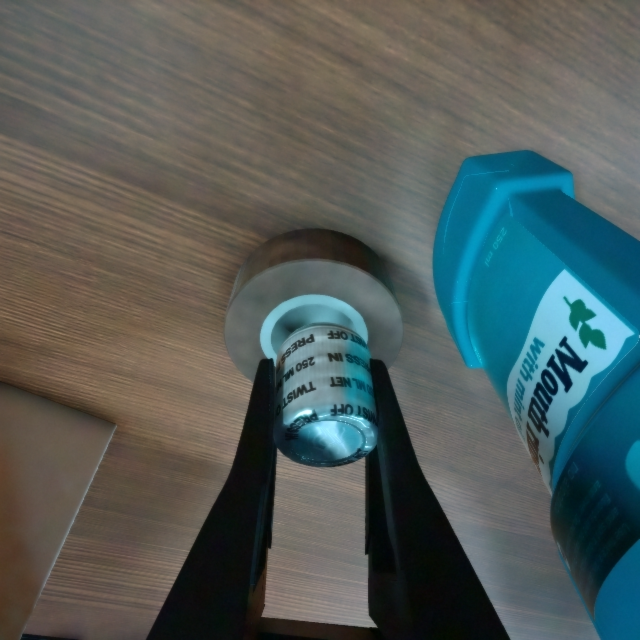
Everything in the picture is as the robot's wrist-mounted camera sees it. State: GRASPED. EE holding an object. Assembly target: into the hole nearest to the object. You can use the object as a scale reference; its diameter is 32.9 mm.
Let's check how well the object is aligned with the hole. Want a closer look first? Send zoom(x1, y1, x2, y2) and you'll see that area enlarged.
zoom(210, 260, 490, 540)
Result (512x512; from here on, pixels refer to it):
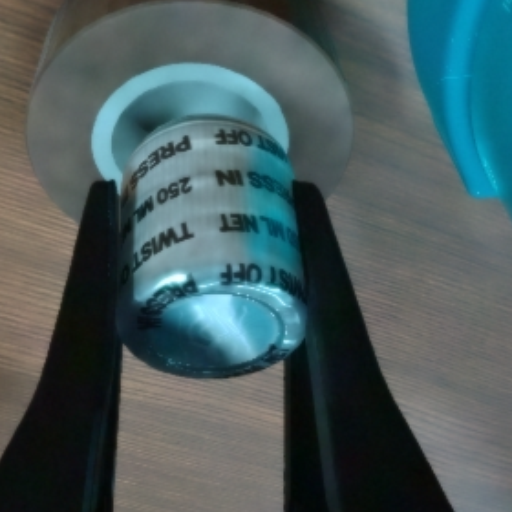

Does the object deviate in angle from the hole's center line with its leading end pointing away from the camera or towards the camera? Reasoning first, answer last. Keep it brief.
If it were straight, the object would be seen about 41° from end-on
It's seen about 45° from end-on
Its back end leans 45 - 41 = 4° away from the camera, so its leading end points towards the camera
Answer: towards

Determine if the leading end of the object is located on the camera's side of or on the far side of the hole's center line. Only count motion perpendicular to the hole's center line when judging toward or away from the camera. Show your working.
Leading end at (207, 169), hole at (190, 146)
Gap along the axis ≈ 13.1 mm
Pushed straight in, it lands at (205, 128)
Its miss has a component of 17.2 px towards the camera
Scale that way ≈ 3.7 px/mm
Offset = 17.2 / 3.7 = 4.6 mm
Answer: camera's side

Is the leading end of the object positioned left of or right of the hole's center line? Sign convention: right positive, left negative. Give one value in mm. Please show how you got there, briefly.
Leading end at (207, 169), hole at (190, 146)
Gap along the axis ≈ 13.1 mm
Pushed straight in, it lands at (205, 128)
Its miss has a component of 15.7 px right
Scale that way ≈ 4.72 px/mm
Offset = 15.7 / 4.72 = 3.3 mm
Answer: 3.3
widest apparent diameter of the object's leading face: 159 px
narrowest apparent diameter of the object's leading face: 112 px
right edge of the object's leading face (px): (287, 167)
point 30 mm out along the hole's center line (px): (191, 250)
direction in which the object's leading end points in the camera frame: [-0.02, -0.65, 0.76]
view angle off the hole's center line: 39°
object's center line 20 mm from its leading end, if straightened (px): (210, 244)
